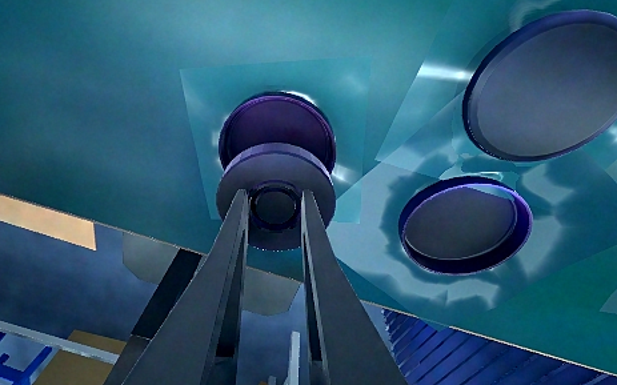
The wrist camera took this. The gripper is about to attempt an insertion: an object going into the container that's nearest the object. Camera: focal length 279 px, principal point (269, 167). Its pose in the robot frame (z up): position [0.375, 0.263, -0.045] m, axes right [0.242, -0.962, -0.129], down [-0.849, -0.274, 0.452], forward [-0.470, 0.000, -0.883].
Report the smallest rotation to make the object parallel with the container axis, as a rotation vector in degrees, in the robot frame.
[-5, -2, 0]

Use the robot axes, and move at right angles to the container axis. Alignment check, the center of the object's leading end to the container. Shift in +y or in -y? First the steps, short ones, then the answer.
Move right ≈ -4.4 mm, along [0.06, -1.00, 0.00]
Move away from the camera ≈ -13.2 mm, along [-1.00, -0.06, 0.00]
y: -4.4 × -1.0 + -13.2 × -0.06 = 5.2 mm
Answer: +y

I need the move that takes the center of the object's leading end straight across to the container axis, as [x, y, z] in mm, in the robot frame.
[12.9, 5.2, 0.0]

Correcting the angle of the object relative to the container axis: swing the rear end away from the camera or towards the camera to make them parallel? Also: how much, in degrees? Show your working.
If it were straight, the object would be seen about 33° from end-on
It's seen about 32° from end-on
Its rear end leans 33 - 32 = 1° towards the camera, so its leading end points away from the camera
Answer: away, 1°

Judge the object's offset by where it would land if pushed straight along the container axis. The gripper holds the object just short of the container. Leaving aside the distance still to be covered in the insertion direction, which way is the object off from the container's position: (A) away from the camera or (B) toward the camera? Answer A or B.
A

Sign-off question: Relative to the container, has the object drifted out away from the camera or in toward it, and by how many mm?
Out away from the camera, 13.2 mm

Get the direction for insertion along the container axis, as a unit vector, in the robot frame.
[0.00, 0.00, -1.00]

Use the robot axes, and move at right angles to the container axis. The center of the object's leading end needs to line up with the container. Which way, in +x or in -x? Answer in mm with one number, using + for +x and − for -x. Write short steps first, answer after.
Move right ≈ -4.4 mm, along [0.06, -1.00, 0.00]
Move away from the camera ≈ -13.2 mm, along [-1.00, -0.06, 0.00]
x: -4.4 × 0.06 + -13.2 × -1.0 = 12.9 mm
Answer: 12.9
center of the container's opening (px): (275, 154)
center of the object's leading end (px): (276, 193)
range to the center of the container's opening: 14.6 cm
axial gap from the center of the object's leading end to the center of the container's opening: 15.1 mm
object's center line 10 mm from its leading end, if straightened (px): (273, 204)
